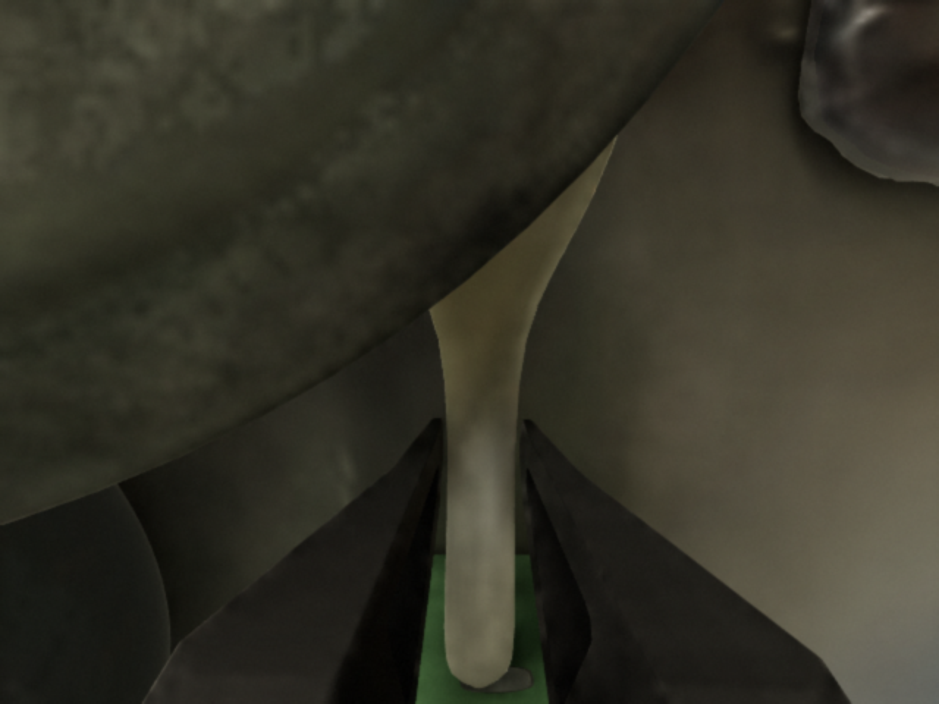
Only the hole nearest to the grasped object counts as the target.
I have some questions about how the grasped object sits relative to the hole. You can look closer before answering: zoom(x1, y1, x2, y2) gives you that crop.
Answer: zoom(290, 414, 580, 704)
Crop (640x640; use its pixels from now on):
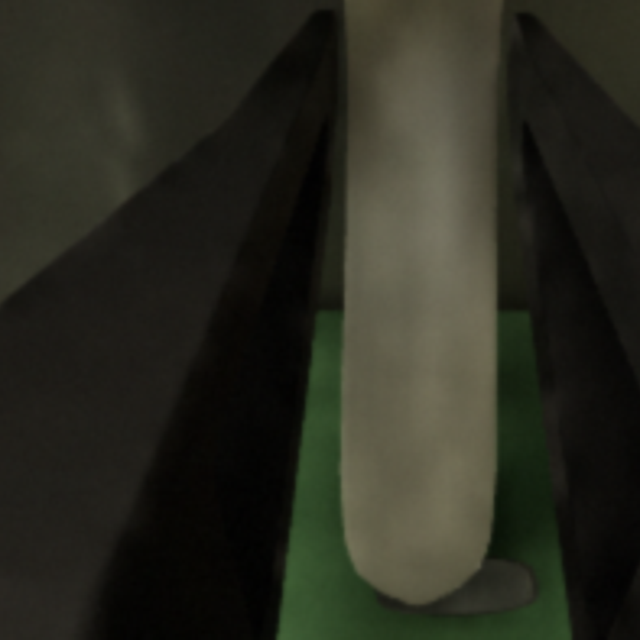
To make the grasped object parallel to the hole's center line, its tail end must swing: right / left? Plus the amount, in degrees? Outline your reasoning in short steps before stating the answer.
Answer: Leading end at x=417, y=577
50 mm back along its center line: x=420, y=349
If it were straight, that would be at x=421, y=324
The difference has a component of 0.2 px left
At about 6.11 px/mm, that's 0.2 / 6.11 = 0.0 mm
Its tail end leans asin(0.0 / 50) = 0° that way
Answer: 0 deg
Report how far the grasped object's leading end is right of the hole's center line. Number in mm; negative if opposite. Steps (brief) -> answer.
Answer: Leading end at x=417, y=577, hole at x=456, y=584
Gap along the axis ≈ 1.2 mm
Pushed straight in, it lands at x=417, y=583
Its miss has a component of 39.7 px left
Scale that way ≈ 5.68 px/mm
Offset = 39.7 / 5.68 = 7.0 mm
Answer: -7.0
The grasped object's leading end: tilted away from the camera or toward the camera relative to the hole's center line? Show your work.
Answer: If it were straight, the grasped object would be seen about 38° from end-on
It's seen about 32° from end-on
Its tail end leans 38 - 32 = 6° toward the camera, so its leading end points away from the camera
Answer: away
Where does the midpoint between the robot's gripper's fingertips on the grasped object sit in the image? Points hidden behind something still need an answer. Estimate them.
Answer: x=423, y=43
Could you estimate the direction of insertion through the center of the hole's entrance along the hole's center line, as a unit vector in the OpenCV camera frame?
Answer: [-0.01, 0.99, 0.14]
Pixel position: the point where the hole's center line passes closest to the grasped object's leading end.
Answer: x=456, y=579
